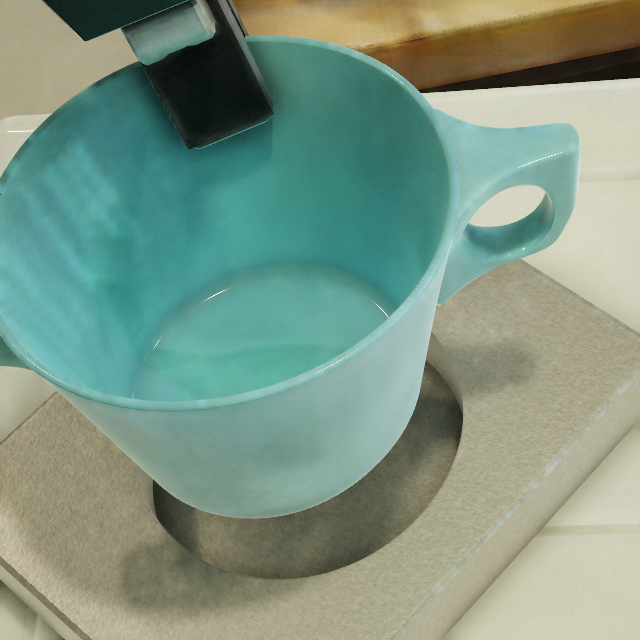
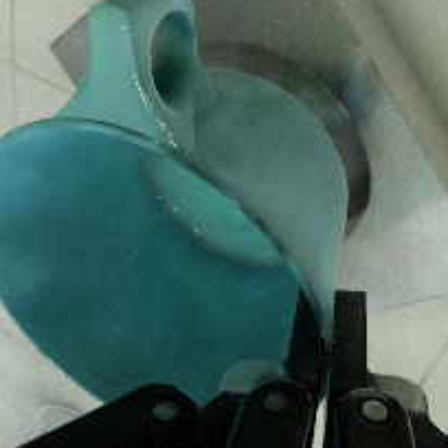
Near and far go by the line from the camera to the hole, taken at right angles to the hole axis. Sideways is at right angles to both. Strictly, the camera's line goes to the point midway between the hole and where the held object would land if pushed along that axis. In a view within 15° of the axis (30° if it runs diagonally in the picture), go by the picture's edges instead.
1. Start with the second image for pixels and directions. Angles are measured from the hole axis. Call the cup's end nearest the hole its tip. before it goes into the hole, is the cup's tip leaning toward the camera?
no
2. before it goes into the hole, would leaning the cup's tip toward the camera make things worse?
no
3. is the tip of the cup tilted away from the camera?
yes
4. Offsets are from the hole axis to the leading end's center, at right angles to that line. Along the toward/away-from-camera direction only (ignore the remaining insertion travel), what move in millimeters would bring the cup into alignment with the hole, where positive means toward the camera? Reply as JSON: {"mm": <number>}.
{"mm": -3}
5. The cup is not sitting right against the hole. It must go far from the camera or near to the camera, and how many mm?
Far from the camera, by 3 mm.
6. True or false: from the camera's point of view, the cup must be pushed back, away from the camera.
True
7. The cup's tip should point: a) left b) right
b
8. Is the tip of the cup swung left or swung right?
It's swung left.
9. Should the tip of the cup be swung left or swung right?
It should be swung right.
